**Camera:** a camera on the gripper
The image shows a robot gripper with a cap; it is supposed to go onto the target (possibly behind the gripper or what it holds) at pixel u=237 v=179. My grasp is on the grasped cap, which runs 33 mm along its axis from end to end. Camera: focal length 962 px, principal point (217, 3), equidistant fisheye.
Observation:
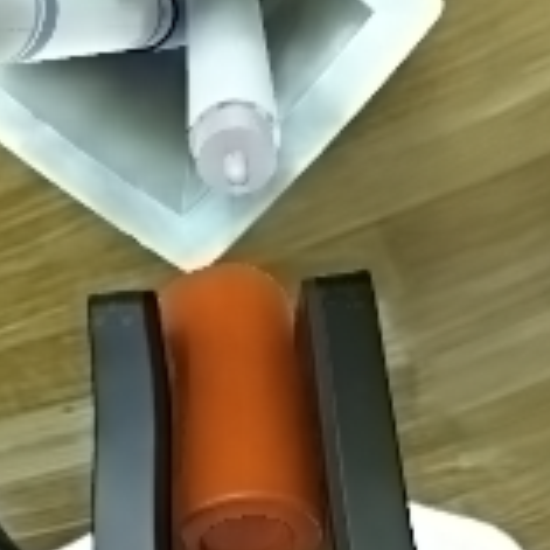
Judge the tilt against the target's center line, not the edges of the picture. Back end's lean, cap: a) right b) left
a

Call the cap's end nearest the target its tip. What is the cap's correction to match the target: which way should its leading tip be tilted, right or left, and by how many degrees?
Right, 6 degrees

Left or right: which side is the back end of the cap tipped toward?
Right

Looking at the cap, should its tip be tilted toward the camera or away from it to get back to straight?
away

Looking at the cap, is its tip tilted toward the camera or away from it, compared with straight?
toward

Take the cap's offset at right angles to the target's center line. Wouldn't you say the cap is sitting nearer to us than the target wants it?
No

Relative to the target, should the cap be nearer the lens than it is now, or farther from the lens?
Nearer

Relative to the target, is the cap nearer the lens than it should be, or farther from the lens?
Farther

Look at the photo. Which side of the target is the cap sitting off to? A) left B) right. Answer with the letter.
A

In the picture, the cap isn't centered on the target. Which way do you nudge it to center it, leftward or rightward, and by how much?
Rightward, 0.9 mm
